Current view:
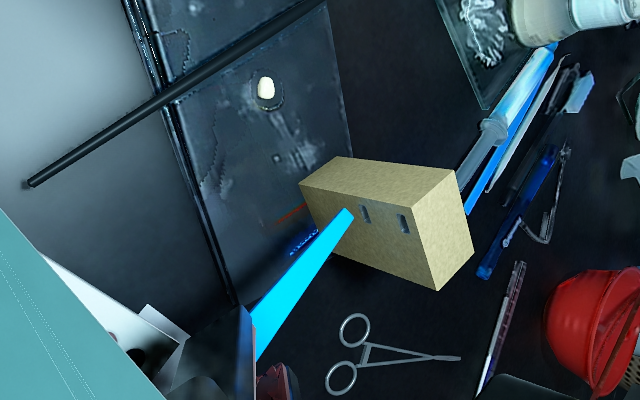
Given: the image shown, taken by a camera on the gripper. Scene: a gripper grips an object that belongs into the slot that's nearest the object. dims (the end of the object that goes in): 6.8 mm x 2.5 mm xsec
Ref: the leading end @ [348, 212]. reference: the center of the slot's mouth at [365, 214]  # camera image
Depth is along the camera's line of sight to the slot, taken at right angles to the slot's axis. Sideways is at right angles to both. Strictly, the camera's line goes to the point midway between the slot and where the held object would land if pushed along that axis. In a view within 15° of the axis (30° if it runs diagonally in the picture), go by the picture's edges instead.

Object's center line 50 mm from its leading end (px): [279, 301]
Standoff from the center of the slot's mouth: 0.64 cm
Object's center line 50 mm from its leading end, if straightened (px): [248, 293]
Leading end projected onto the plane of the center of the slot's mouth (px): [359, 203]
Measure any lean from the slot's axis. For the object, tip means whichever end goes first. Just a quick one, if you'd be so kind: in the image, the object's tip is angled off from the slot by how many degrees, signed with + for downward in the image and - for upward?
-9°
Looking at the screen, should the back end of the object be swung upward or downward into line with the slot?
upward
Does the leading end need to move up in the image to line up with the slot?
No
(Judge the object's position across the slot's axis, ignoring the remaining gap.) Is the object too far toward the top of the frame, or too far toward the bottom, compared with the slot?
Too far toward the top
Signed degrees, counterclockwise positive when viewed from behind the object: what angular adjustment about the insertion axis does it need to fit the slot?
-17
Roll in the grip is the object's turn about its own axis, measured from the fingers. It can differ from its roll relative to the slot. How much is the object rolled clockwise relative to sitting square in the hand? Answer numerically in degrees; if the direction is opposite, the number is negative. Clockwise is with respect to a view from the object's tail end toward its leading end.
-2
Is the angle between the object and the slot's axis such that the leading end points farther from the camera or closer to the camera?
Farther
